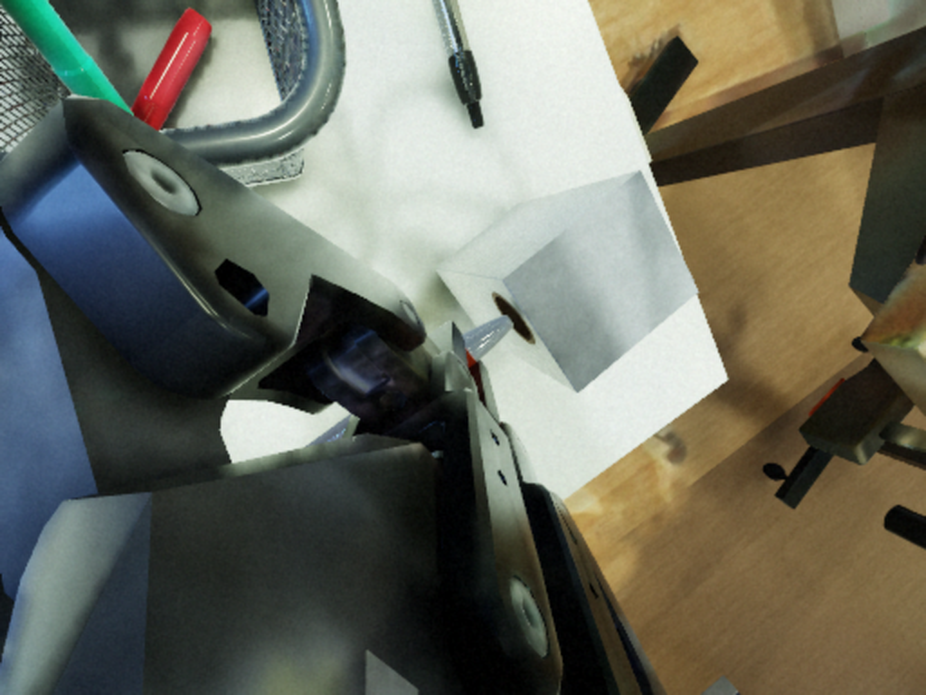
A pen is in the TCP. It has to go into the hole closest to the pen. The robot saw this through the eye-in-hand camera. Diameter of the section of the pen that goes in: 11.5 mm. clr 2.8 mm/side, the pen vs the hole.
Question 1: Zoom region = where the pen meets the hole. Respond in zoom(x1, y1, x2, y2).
zoom(410, 240, 600, 430)
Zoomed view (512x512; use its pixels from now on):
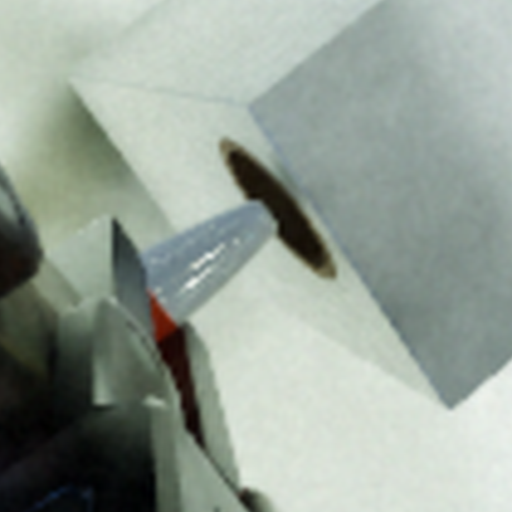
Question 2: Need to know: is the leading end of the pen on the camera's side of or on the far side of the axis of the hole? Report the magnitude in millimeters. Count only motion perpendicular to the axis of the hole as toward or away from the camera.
Can't tell exactly from this view: probably between 5.0 mm to the camera's side and 6.0 mm to the far side. A closer look or another angle would help.
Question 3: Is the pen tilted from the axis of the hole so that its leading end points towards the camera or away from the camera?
towards
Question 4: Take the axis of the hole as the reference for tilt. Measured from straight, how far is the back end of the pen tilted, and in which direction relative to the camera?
11°, away from the camera
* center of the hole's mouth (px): (276, 210)
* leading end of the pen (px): (269, 212)
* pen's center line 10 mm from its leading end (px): (197, 263)
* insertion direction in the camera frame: [0.78, -0.62, 0.09]
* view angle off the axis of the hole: 77°
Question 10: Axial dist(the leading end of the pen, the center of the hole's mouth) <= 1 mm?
yes
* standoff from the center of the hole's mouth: 0.9 mm
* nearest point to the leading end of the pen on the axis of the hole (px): (270, 214)
